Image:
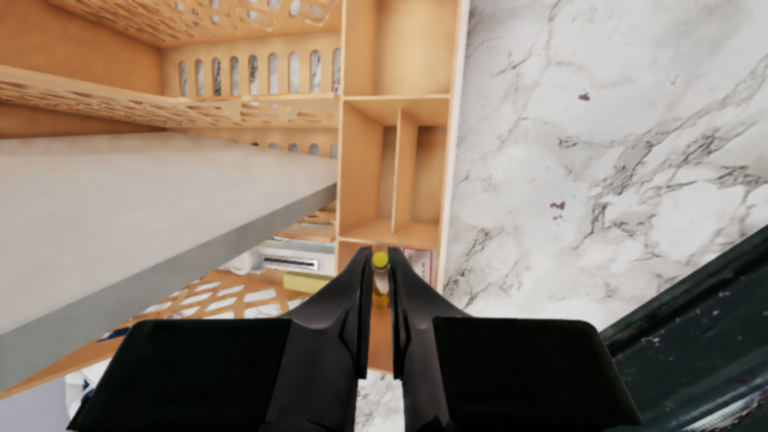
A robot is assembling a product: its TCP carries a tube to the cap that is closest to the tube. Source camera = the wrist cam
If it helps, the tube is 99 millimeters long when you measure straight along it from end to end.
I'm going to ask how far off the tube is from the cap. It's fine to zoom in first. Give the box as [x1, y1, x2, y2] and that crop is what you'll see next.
[340, 240, 440, 340]
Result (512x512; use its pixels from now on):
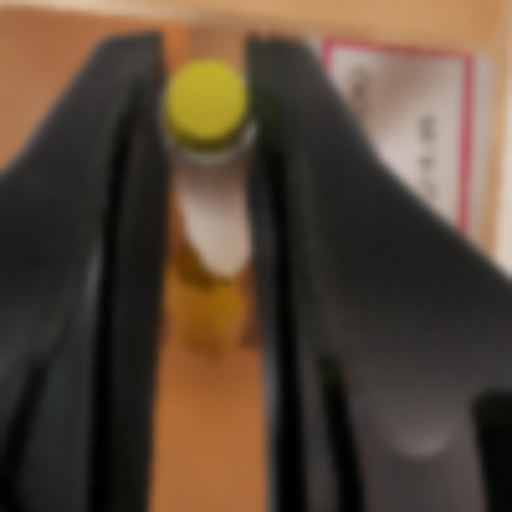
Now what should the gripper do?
Swing the tube's rear end 13.7 deg to the far side, pivoting on its leading end. Shift the tube 2.7 mm left and 0.6 mm to the near side. Then push it straight in.
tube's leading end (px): (224, 250)
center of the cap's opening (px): (206, 264)
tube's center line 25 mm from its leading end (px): (221, 225)
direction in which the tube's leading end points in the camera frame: [0.02, 0.38, 0.92]
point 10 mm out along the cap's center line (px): (208, 240)
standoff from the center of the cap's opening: 4.9 mm
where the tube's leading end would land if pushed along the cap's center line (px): (223, 262)
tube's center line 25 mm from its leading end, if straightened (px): (231, 184)
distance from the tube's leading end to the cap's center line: 2.8 mm
